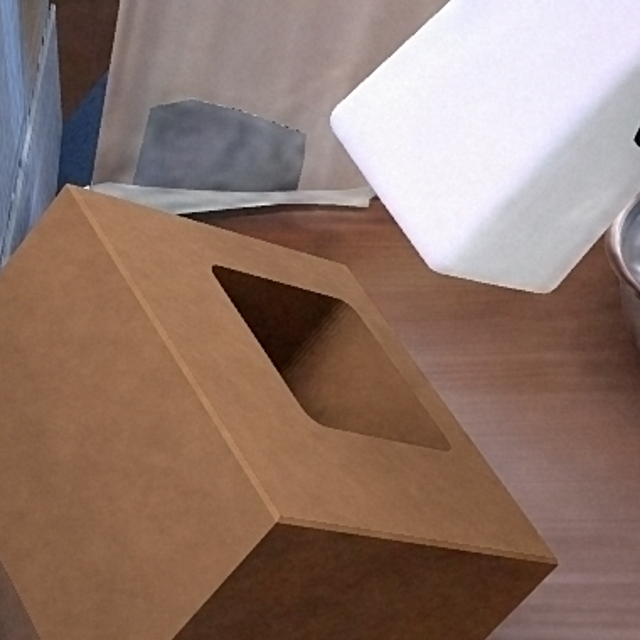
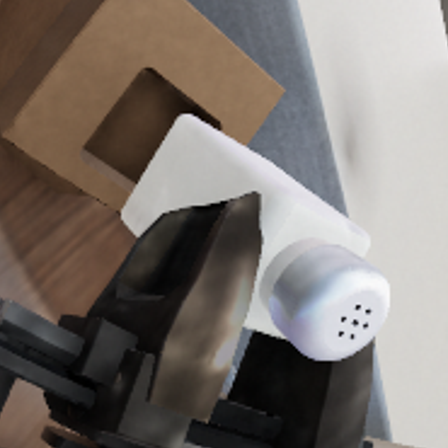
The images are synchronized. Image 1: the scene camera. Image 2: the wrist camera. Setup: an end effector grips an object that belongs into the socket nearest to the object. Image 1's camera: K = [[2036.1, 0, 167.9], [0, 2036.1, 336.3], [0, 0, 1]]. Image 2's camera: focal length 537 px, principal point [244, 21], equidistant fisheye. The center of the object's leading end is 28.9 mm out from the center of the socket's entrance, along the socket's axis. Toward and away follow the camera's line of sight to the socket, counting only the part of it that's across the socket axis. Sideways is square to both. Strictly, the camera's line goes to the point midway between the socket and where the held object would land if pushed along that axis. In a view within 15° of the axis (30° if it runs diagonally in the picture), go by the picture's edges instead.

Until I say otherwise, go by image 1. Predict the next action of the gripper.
Tilt the object's back end 3° to the left, pivoting on its leading end. Turn it 6° clockwise, as seen from its back end. Shift the object 3 mm to the right and 6 mm toward the viewer. Then push it straight in.
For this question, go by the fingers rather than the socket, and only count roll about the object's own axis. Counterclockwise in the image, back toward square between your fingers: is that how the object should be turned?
No
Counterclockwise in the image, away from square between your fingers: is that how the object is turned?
Yes
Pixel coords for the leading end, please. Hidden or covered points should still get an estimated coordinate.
[434, 212]
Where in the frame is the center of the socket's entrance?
[332, 358]
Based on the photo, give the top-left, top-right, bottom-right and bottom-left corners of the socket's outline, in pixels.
[205, 261], [349, 301], [458, 454], [312, 424]
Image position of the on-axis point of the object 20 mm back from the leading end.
[517, 126]
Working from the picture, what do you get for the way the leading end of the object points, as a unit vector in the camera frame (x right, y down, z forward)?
[-0.61, 0.66, 0.44]
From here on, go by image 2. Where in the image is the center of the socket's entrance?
[153, 141]
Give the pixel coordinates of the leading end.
[196, 188]
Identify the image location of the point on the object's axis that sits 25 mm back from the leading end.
[233, 221]
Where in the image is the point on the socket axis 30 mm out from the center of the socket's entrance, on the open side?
[189, 171]
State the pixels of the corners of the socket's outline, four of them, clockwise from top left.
[146, 62], [225, 125], [162, 212], [75, 156]
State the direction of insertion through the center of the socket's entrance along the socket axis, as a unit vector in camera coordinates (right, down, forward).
[-0.49, -0.09, 0.87]
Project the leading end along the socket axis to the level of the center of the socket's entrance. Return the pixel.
[161, 157]
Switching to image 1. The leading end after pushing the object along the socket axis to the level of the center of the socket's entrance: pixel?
[326, 336]
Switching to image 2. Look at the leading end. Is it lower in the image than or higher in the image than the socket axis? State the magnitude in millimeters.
6 mm lower
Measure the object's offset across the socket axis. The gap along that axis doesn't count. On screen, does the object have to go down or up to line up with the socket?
Up
